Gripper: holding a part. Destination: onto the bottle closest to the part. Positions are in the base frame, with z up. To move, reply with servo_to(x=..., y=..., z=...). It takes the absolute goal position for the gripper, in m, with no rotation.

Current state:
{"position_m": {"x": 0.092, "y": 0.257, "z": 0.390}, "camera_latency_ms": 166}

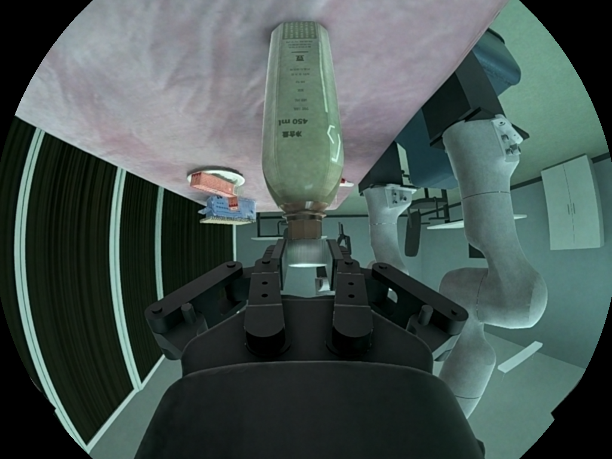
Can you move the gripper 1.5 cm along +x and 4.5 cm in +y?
servo_to(x=0.107, y=0.302, z=0.390)

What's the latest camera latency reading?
166 ms
